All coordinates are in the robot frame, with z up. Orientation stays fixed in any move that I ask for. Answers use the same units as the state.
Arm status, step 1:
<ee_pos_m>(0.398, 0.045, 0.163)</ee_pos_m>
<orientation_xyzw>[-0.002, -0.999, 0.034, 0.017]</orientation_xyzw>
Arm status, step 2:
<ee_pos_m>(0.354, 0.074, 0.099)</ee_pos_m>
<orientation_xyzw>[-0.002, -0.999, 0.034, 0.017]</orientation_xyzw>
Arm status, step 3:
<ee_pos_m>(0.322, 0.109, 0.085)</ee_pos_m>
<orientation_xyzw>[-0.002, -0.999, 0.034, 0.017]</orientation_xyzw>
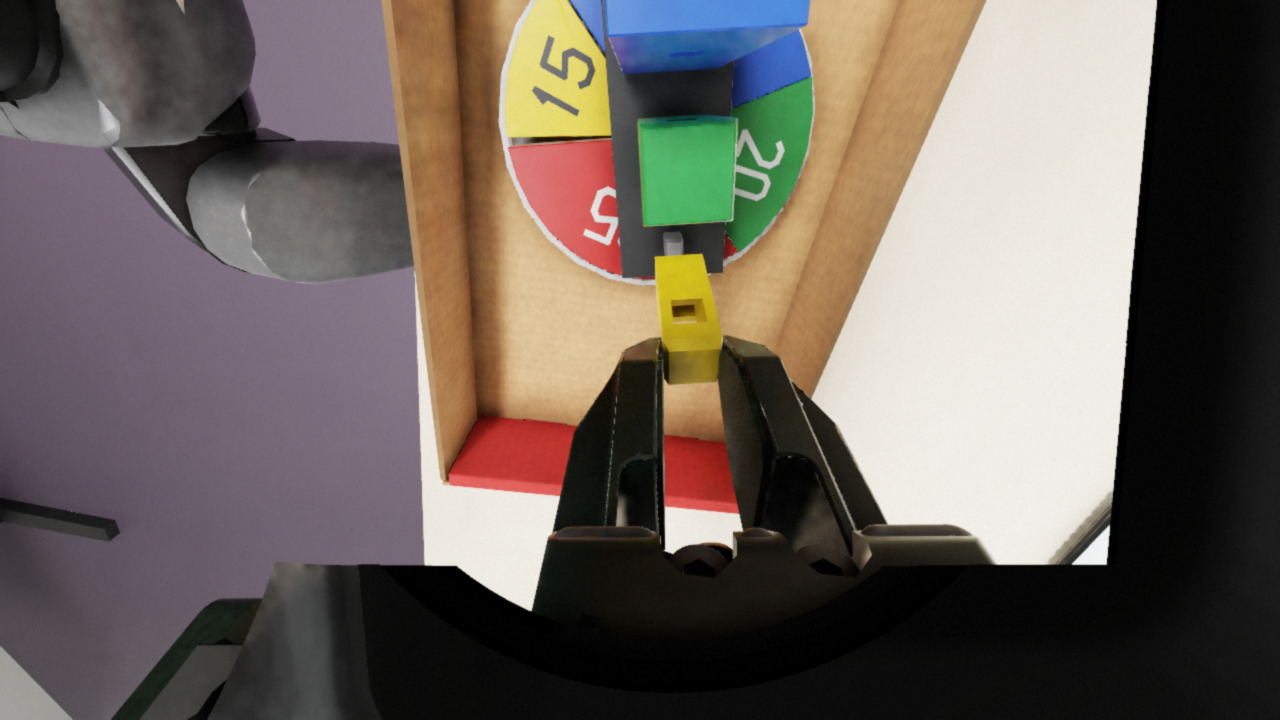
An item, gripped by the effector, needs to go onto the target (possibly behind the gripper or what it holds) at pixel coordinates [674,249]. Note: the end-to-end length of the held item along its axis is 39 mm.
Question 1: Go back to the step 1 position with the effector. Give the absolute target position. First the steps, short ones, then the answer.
Now at (0.322, 0.109, 0.085)
Move by (0.076, -0.064, 0.078)
x: 0.322 + 0.076 = 0.398
y: 0.109 - 0.064 = 0.045
z: 0.085 + 0.078 = 0.163
Answer: (0.398, 0.045, 0.163)
